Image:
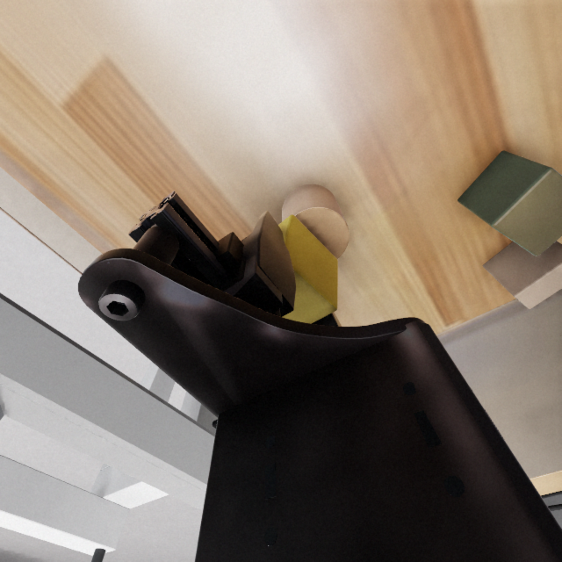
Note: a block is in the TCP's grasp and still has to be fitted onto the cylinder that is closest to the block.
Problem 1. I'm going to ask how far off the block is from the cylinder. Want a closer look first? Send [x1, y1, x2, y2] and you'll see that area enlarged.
[160, 140, 380, 360]
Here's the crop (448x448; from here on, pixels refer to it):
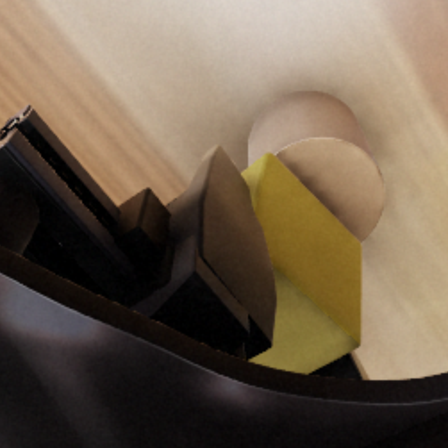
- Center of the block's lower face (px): [263, 237]
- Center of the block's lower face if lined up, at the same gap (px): [320, 216]
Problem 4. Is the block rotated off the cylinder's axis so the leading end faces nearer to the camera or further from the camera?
Nearer
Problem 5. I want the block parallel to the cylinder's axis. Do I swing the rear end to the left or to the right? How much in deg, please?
10 degrees right
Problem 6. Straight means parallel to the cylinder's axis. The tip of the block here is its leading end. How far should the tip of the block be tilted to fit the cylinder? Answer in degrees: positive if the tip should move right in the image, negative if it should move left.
-10°
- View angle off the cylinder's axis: 28 degrees
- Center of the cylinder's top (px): [317, 203]
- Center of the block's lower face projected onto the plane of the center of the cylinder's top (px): [262, 223]
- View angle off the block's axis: 36 degrees
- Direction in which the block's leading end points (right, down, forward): [0.14, -0.64, 0.75]
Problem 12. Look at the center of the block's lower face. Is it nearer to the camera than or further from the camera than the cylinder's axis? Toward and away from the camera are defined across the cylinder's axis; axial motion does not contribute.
Further
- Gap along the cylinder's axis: 5.8 mm
